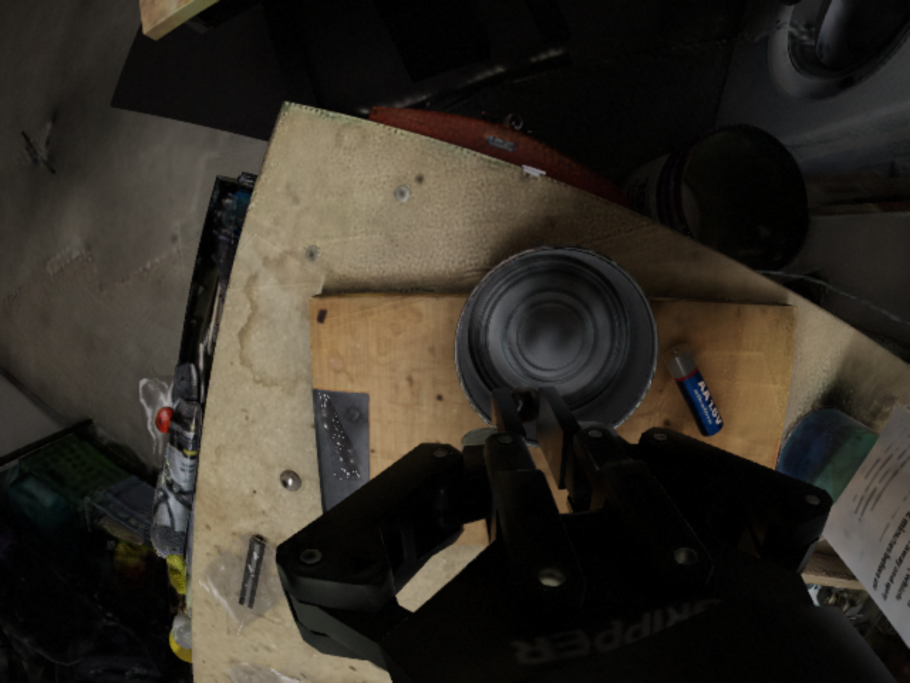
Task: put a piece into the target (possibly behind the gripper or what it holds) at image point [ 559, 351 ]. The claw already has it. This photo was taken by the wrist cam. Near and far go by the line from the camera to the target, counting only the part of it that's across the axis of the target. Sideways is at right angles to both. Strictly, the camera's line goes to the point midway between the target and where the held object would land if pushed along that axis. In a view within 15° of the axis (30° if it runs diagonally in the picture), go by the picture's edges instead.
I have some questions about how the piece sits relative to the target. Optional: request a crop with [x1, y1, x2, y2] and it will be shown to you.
[290, 170, 730, 610]
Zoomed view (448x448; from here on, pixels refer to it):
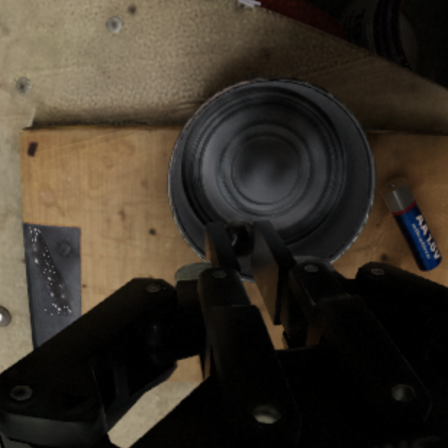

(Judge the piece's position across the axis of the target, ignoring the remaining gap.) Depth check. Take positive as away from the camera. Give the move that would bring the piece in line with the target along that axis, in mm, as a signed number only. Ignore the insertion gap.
-9.7

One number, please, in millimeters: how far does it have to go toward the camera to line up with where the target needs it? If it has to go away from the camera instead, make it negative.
+9.7 mm

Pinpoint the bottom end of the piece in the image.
(237, 238)

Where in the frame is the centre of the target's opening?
(274, 184)

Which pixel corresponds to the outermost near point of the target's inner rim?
(238, 85)

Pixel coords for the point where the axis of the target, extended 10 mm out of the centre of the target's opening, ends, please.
(278, 190)

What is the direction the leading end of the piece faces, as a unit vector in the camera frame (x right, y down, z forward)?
[-0.03, -0.25, 0.97]

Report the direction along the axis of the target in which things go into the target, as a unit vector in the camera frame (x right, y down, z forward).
[0.08, -0.20, 0.98]

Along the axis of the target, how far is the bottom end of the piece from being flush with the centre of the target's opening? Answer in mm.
Hard to tell from nearly end-on: roughly 3 to 23 mm. A look from the side would help.

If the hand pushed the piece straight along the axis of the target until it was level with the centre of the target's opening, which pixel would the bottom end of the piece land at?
(234, 223)

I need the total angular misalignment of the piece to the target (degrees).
7 degrees
